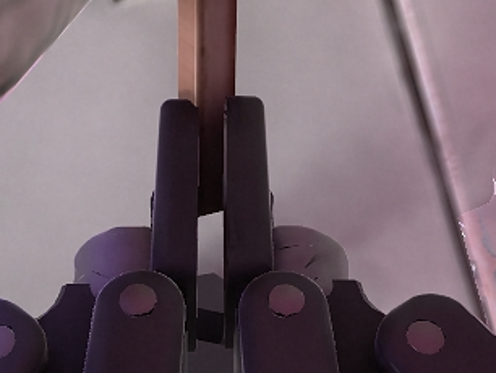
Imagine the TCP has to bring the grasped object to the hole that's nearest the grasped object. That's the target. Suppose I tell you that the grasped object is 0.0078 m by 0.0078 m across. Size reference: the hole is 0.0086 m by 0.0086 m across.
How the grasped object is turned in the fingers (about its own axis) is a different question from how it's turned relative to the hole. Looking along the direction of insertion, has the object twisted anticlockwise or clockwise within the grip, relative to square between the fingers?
anticlockwise

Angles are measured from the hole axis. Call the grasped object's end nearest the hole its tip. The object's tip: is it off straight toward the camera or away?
Toward, by 8°.

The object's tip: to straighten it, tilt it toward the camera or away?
Away, by 8°.

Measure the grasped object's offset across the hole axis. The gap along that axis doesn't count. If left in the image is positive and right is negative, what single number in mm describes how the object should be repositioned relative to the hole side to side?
-6.2 mm

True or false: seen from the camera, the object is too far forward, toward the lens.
True

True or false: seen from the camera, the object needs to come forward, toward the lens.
False

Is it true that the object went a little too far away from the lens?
No

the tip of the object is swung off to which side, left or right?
right

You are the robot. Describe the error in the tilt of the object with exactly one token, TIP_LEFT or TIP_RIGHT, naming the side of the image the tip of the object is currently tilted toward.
TIP_RIGHT

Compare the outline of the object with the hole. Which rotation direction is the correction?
Clockwise

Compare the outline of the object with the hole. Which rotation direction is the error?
Counterclockwise

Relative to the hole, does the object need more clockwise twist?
Yes.
